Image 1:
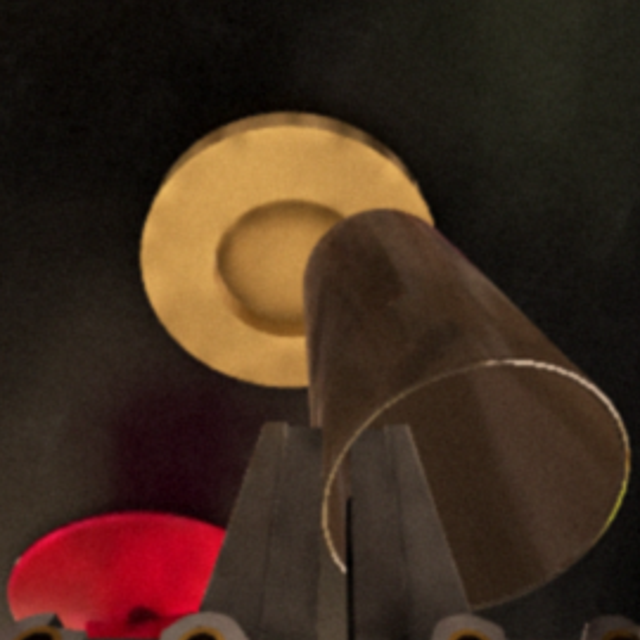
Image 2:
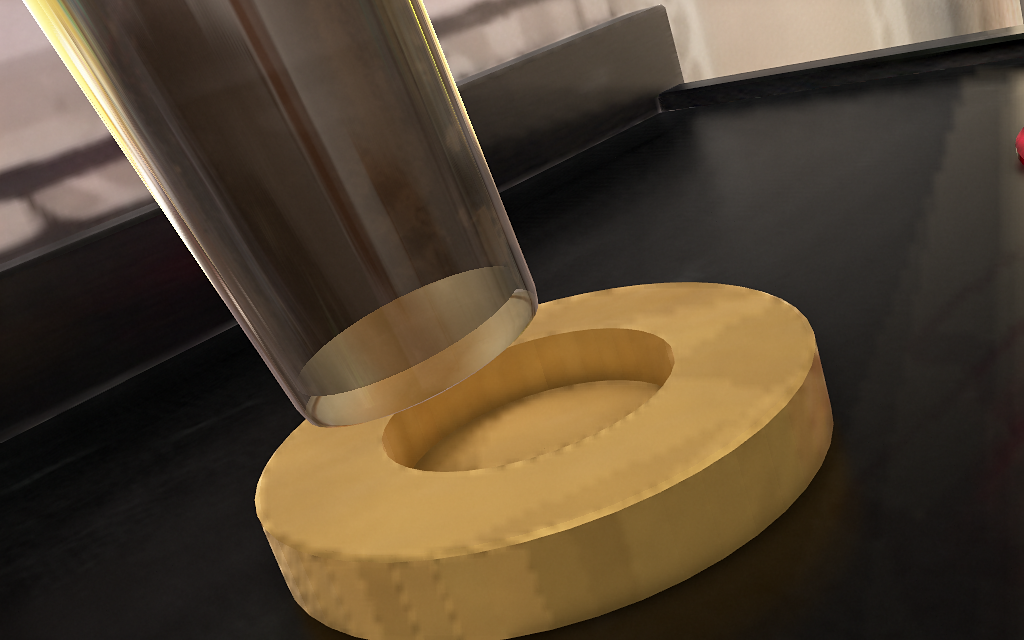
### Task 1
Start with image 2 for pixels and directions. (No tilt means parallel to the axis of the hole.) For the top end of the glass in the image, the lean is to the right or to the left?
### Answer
left
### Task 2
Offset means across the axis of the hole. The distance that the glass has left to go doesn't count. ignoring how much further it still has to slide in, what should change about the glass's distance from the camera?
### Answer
make it closer
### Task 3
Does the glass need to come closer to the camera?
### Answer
Yes.
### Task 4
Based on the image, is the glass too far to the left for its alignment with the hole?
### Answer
Yes
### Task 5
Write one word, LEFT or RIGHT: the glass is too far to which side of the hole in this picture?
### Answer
LEFT
